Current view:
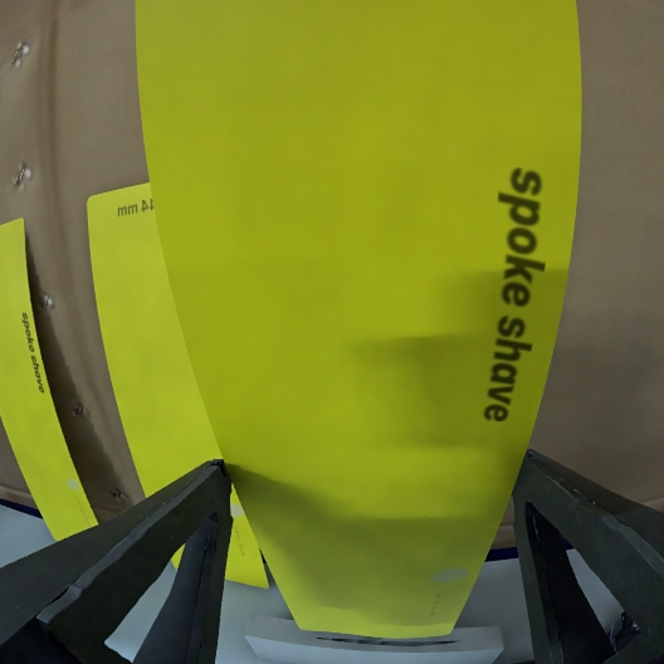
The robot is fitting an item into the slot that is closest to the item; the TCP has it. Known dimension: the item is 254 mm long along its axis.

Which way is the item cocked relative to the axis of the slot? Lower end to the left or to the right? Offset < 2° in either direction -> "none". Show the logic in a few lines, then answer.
Lower end at (374,635)
50 mm back along its center line: (373,599)
If it were straight, that would be at (376,592)
The difference has a component of 1.8 px to the left
At about 2.52 px/mm, that's 1.8 / 2.52 = 0.7 mm
Its back end leans asin(0.7 / 50) = 1° that way, so its lower end points to the right
Answer: none

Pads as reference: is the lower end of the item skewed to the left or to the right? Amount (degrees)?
0°

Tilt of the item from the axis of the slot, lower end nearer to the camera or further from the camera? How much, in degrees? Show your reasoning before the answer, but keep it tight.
If it were straight, the item would be seen about 22° from end-on
It's seen about 18° from end-on
Its back end leans 22 - 18 = 4° nearer to the camera, so its lower end points further from the camera
Answer: Further, 4°

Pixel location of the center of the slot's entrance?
(389,643)

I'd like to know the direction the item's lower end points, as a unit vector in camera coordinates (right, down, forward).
[0.04, 0.86, 0.51]

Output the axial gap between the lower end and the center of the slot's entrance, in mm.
12.2 mm

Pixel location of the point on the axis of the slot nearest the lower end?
(390,635)

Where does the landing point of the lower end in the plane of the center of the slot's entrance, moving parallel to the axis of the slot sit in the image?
(373,643)
